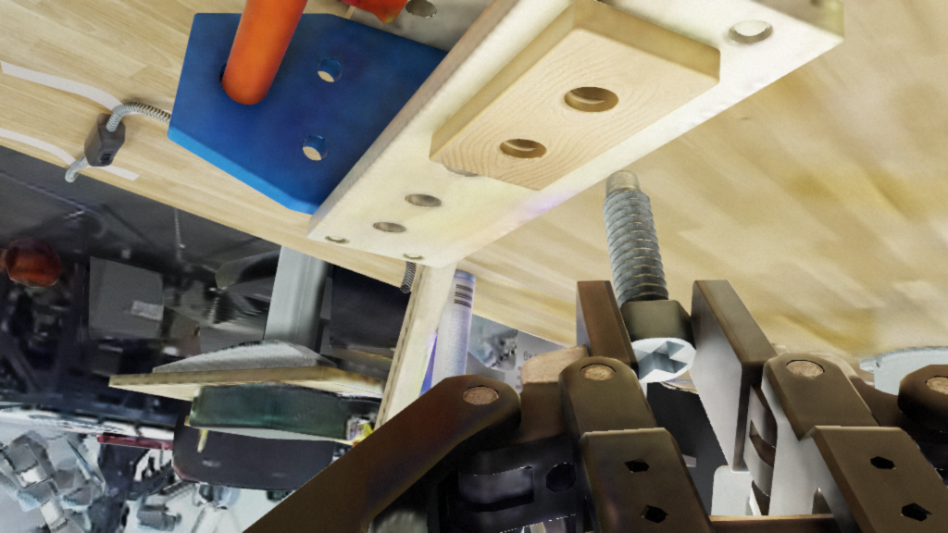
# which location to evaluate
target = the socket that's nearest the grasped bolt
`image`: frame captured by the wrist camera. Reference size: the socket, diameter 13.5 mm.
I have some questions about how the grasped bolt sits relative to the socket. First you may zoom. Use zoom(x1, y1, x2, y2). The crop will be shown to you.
zoom(470, 70, 780, 380)
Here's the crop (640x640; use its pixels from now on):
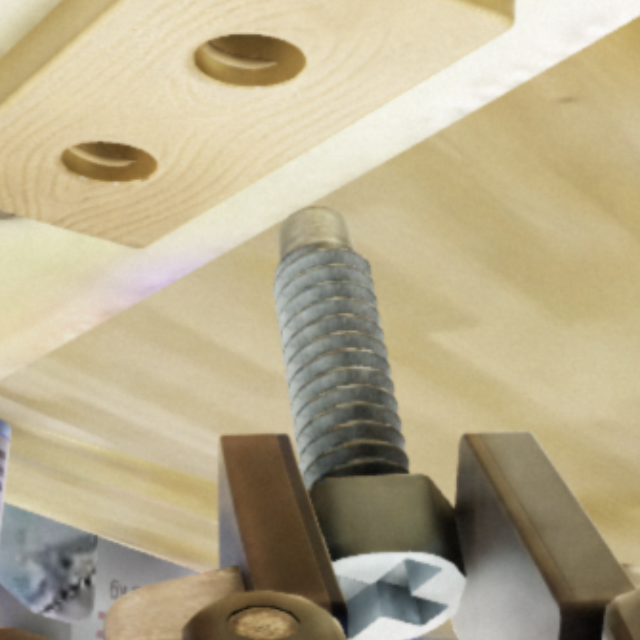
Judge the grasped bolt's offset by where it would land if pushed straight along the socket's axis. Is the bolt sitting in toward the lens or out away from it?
out
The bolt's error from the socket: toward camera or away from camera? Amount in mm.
Away from camera, 1.1 mm.
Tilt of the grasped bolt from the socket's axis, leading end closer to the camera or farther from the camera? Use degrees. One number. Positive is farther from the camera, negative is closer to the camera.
20
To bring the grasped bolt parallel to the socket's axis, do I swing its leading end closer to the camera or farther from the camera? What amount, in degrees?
closer, 20°
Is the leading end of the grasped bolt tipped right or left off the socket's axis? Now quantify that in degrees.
left, 9°
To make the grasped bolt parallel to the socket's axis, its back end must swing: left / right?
left
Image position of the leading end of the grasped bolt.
(312, 227)
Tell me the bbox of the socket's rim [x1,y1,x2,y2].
[193, 34, 305, 88]
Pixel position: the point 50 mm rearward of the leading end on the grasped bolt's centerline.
(375, 593)
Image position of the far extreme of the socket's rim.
(248, 88)
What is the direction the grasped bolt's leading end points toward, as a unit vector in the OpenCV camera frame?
[-0.02, -0.80, 0.61]
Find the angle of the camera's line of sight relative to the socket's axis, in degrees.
62°
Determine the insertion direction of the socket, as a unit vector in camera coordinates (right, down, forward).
[0.11, -0.95, 0.28]
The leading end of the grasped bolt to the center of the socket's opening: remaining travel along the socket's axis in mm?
20.8 mm
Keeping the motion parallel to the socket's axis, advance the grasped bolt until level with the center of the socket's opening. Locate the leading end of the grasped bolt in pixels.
(322, 69)
